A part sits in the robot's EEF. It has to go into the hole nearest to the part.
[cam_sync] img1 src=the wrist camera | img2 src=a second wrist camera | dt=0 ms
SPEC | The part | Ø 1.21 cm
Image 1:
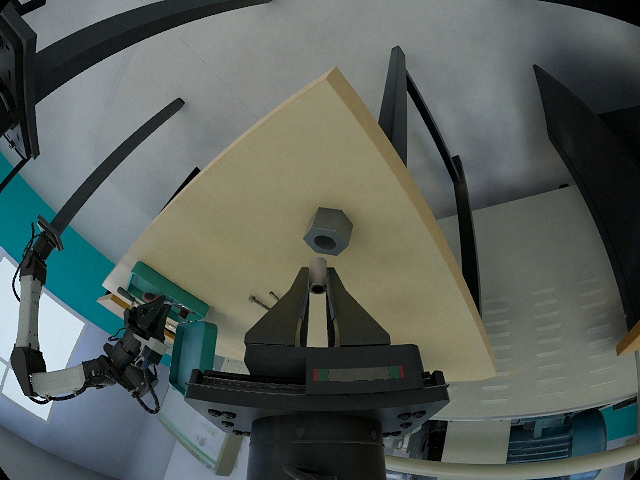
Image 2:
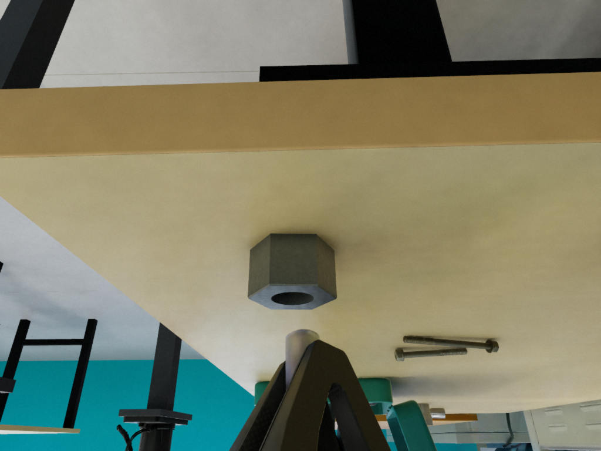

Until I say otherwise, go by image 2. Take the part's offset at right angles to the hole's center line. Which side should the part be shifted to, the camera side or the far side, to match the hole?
The camera side, 5 mm.
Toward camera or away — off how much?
5 mm away from the camera.
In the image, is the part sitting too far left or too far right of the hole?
Right
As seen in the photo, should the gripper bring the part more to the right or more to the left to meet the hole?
It should bring it more to the left.
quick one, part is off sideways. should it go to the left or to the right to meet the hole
to the left
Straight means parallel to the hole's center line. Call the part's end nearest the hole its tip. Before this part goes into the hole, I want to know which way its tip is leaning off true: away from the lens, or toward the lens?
Away from the lens
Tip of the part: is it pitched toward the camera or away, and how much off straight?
Away, 17°
